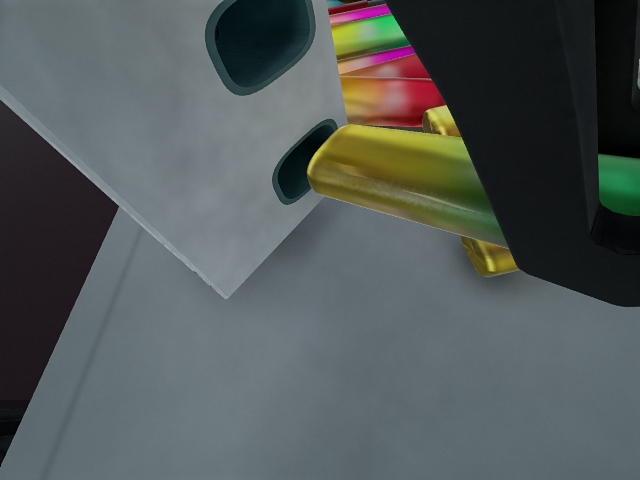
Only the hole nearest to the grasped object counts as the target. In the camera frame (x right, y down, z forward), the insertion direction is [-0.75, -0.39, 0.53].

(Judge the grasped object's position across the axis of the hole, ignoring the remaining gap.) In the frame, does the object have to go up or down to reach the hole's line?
It has to go down in the frame.

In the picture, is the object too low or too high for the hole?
It's too high in the picture.

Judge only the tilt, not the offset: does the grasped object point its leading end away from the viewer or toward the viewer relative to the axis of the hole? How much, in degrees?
toward, 3°

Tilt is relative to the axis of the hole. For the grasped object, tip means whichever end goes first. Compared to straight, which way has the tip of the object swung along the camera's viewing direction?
Toward the camera

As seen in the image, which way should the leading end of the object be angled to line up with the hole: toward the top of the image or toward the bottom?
top

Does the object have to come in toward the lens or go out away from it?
out

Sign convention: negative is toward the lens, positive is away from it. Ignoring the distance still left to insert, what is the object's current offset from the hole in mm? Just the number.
-3.3

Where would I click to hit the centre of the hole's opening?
[309, 162]

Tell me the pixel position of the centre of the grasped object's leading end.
[328, 157]

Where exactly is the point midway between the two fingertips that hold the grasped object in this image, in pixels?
[585, 229]

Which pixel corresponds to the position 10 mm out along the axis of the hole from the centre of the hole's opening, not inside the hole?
[337, 171]

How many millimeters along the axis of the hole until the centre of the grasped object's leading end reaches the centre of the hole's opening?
8.2 mm

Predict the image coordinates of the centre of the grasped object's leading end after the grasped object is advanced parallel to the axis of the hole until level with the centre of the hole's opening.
[304, 150]
